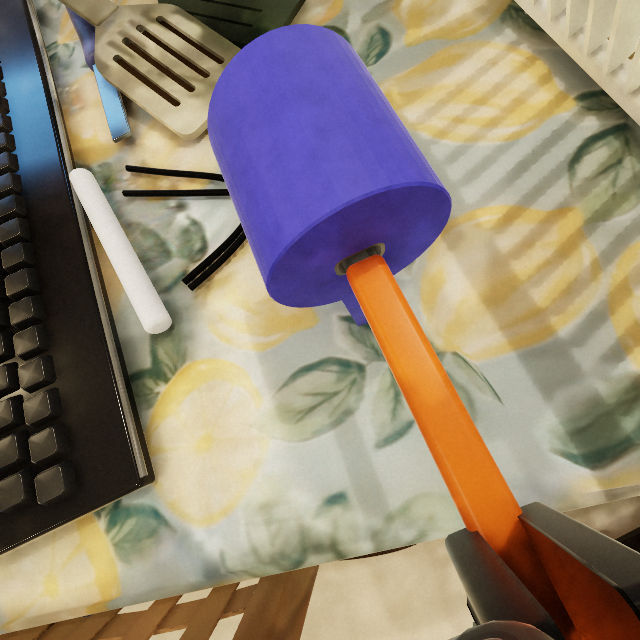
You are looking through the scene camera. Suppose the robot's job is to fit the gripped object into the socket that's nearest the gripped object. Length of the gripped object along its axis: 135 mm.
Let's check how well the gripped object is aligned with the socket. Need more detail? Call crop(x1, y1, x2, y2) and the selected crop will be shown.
crop(240, 180, 450, 390)
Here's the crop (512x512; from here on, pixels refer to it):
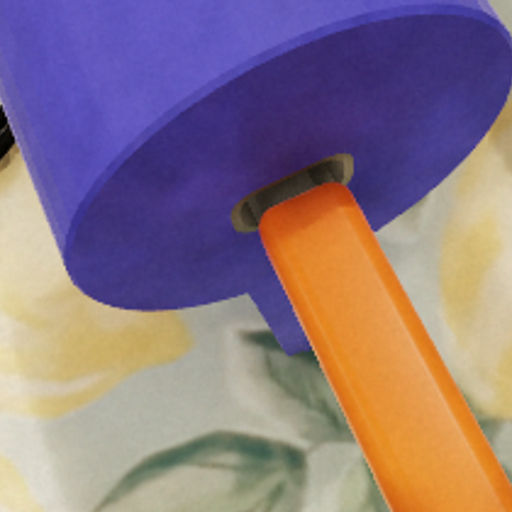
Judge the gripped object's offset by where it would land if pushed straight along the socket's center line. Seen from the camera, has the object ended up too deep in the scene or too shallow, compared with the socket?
Too shallow
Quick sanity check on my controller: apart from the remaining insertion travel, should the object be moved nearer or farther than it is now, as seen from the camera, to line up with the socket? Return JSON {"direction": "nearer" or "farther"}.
{"direction": "farther"}
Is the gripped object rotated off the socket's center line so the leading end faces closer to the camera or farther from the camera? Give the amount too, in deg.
Farther, 5 degrees
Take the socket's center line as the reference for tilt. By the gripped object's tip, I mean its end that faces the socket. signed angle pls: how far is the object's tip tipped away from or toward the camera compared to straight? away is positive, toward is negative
+5°
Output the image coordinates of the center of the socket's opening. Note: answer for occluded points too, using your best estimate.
(292,195)
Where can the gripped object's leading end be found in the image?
(298,202)
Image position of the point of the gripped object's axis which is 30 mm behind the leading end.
(422,444)
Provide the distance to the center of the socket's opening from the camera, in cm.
9.1 cm
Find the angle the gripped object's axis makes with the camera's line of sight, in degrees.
62 degrees
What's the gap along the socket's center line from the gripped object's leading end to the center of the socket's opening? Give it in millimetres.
1.8 mm
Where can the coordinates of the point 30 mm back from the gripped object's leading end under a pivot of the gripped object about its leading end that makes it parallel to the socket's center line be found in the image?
(422,447)
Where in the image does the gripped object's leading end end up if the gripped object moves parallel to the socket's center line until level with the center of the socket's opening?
(291,189)
